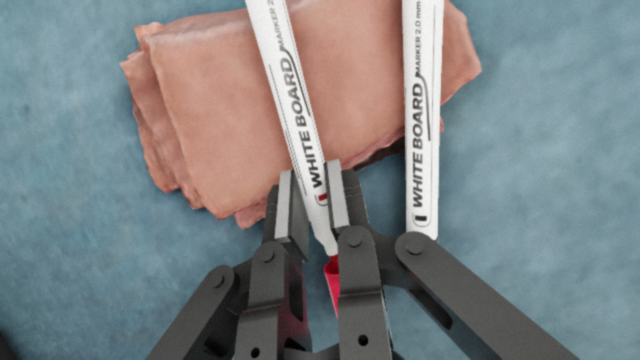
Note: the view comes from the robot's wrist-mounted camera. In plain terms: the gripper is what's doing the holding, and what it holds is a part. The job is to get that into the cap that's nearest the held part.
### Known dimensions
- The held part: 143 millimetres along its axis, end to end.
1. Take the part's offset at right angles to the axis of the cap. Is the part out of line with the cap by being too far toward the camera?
Yes
